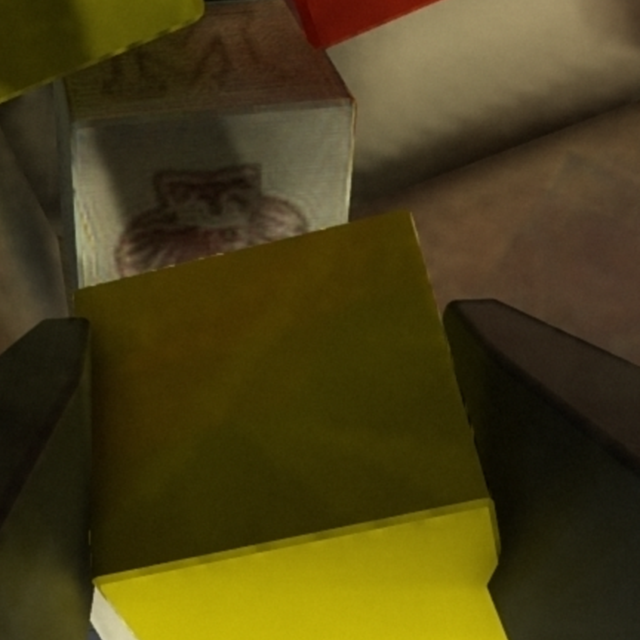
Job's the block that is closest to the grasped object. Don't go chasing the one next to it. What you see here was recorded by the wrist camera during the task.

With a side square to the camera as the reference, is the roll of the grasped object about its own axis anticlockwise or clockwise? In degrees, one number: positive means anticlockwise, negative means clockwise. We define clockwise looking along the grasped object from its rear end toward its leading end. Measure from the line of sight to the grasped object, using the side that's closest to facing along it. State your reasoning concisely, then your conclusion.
Across its leading end, its midline runs from [119, 375] to [428, 303]
Square to the camera, that would run from [115, 367] to [429, 313]
So it's rolled about 6° anticlockwise
Answer: 6
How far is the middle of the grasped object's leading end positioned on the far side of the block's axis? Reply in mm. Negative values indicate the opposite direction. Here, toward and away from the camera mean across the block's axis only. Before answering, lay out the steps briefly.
Leading end at [270, 340], block at [214, 232]
Gap along the axis ≈ 22.3 mm
Pushed straight on, it lands at [224, 210]
Its miss has a component of 17.5 px nearer to the camera
Scale that way ≈ 7.76 px/mm
Offset = 17.5 / 7.76 = 2.3 mm
Answer: -2.3
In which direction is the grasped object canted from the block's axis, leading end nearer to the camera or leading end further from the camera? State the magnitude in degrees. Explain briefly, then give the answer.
If it were straight, the grasped object would be seen about 40° from end-on
It's seen about 55° from end-on
Its rear end leans 55 - 40 = 15° further from the camera, so its leading end points nearer to the camera
Answer: 15° nearer
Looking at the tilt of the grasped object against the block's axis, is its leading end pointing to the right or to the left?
right
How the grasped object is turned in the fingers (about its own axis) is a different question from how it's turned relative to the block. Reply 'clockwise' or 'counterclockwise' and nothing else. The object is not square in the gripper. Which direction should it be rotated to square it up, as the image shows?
clockwise
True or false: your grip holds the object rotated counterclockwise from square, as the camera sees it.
True
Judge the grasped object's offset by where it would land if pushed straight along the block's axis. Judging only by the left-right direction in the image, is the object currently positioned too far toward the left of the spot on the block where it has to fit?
No
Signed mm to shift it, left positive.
1.8 mm
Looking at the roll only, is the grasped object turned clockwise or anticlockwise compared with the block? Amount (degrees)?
17° anticlockwise
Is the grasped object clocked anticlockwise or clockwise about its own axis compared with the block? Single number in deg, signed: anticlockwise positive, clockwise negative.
17
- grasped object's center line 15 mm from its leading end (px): [296, 485]
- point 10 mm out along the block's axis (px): [232, 287]
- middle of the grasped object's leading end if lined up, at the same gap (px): [258, 364]
